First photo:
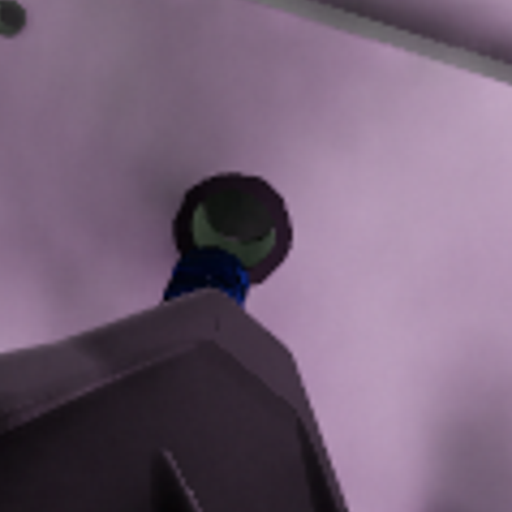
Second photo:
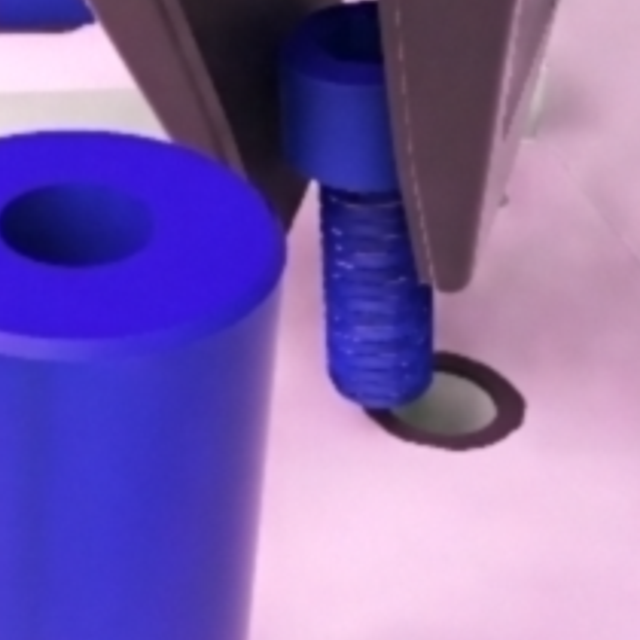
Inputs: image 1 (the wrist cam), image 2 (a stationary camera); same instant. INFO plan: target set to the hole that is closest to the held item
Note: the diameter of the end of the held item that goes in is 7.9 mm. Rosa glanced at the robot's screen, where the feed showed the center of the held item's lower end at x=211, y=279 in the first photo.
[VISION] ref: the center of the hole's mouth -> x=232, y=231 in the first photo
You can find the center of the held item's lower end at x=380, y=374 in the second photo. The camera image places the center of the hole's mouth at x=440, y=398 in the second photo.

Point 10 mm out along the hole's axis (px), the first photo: x=220, y=264
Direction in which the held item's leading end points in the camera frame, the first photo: [0.24, -0.31, 0.92]
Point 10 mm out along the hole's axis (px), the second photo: x=460, y=289
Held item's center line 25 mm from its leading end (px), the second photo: x=373, y=77
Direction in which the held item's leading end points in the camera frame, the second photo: [0.10, 0.79, 0.60]
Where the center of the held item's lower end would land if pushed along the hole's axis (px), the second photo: x=376, y=398
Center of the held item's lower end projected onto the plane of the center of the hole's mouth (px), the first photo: x=214, y=271
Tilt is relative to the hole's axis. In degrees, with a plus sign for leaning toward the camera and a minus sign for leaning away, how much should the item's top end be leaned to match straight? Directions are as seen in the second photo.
-4°
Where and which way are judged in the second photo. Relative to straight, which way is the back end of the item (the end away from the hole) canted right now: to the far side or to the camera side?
Camera side
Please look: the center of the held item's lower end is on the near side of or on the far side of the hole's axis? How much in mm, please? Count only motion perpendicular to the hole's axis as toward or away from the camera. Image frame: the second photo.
Near side, 1.4 mm
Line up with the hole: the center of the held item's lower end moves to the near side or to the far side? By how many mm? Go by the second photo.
Far side, 1.4 mm
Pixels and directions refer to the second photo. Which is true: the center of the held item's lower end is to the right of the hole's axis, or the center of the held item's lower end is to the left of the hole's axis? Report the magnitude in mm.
Left, 4.7 mm
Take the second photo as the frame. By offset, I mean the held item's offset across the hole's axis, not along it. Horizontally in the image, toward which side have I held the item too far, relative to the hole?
The left.
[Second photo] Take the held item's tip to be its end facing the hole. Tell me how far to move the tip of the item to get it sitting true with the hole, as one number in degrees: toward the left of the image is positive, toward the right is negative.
7°
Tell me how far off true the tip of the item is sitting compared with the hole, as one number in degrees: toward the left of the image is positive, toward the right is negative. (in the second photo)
-7°
